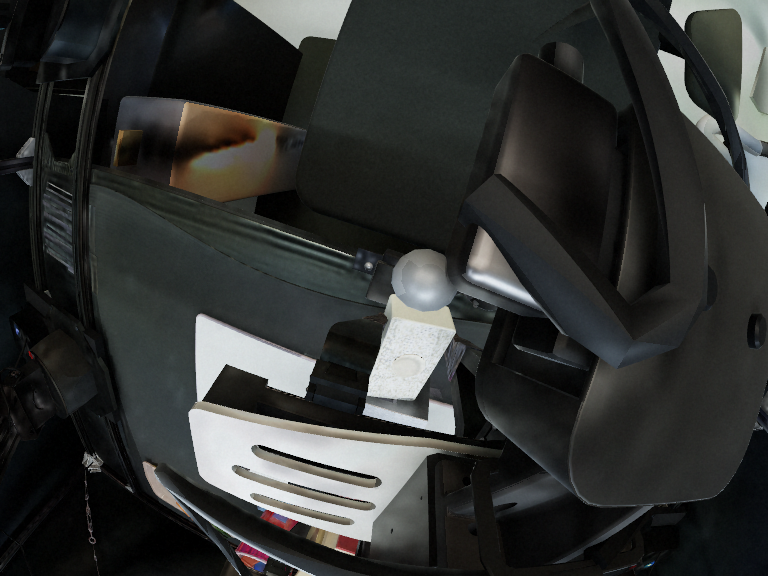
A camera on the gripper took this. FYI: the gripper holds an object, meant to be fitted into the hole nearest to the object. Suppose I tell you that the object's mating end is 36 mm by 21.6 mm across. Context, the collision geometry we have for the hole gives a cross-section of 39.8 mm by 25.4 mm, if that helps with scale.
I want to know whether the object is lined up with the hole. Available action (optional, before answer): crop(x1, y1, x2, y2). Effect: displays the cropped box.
crop(280, 230, 500, 450)
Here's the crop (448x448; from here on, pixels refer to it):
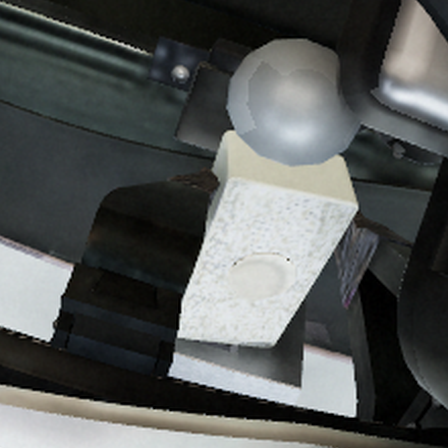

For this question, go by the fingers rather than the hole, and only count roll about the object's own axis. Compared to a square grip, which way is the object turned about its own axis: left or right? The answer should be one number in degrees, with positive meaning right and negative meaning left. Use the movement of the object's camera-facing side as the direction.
9

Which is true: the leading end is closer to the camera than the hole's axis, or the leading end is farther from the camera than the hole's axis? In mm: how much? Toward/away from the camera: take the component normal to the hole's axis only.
1.5 mm closer

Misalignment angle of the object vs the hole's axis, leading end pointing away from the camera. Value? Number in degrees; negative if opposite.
12

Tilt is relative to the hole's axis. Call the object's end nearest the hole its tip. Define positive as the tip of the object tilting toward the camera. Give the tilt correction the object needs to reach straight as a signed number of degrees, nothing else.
12

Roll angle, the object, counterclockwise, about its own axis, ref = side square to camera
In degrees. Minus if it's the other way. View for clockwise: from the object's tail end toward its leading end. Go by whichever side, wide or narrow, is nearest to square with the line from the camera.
21

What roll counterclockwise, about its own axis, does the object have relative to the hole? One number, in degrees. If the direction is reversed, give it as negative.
14

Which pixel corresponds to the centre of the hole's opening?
[185, 314]

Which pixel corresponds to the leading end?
[220, 318]

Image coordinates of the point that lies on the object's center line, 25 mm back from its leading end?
[241, 271]

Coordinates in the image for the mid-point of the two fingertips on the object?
[275, 200]

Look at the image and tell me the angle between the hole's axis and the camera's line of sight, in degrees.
52

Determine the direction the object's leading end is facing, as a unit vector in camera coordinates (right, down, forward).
[-0.26, 0.80, 0.55]

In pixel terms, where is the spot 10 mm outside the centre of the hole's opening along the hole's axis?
[192, 292]

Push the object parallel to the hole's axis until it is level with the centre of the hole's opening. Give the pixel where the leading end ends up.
[217, 327]

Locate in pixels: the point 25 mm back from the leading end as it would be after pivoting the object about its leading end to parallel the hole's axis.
[240, 260]

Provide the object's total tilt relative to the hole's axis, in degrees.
12
